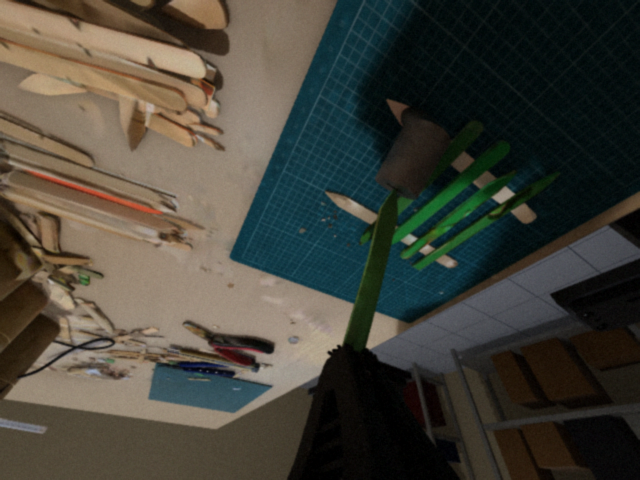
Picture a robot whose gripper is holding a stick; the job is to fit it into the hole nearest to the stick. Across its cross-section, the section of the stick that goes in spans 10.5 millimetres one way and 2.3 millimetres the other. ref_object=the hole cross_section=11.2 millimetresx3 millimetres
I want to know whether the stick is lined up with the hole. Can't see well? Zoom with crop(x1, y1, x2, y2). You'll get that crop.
crop(340, 170, 440, 270)
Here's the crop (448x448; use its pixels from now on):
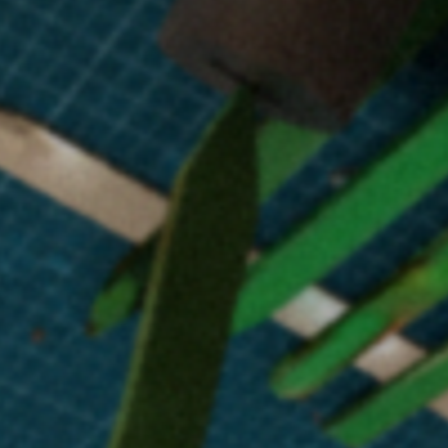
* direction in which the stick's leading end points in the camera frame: [0.32, -0.89, 0.32]
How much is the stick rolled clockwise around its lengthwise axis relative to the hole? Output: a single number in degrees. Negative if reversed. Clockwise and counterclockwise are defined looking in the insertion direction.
-2
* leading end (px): (244, 88)
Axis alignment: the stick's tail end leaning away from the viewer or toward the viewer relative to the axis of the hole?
toward
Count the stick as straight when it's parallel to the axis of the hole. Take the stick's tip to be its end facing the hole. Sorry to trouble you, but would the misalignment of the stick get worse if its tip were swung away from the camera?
Yes
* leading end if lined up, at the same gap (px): (244, 90)
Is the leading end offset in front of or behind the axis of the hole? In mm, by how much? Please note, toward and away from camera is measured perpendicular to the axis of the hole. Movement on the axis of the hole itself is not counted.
Can't tell exactly from this view: probably between 4.0 mm in front and 6.0 mm behind. I'd look again from closer, or from another side.
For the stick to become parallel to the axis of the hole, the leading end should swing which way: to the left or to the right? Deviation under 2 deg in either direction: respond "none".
right
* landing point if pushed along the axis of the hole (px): (247, 82)
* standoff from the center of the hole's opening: 0.8 mm
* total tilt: 27 deg
